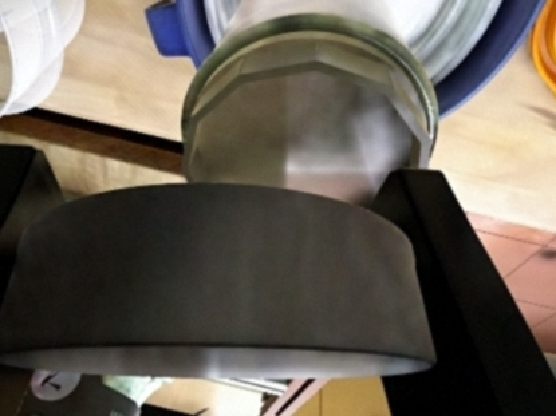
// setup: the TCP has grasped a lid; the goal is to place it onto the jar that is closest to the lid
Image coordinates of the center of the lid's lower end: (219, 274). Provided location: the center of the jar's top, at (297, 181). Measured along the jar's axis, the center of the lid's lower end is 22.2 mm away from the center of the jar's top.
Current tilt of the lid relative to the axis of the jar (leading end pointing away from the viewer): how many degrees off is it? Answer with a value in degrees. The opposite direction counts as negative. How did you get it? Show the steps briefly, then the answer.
If it were straight, the lid would be seen about 57° from end-on
It's seen about 73° from end-on
Its back end leans 73 - 57 = 16° away from the viewer, so its leading end points toward the viewer
So: -16
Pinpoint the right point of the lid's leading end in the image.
(396, 276)
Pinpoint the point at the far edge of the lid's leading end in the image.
(218, 311)
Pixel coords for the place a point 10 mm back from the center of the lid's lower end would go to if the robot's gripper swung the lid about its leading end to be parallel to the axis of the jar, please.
(203, 342)
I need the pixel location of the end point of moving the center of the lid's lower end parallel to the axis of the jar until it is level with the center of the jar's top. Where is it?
(243, 175)
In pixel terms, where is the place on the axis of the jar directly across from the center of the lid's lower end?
(290, 284)
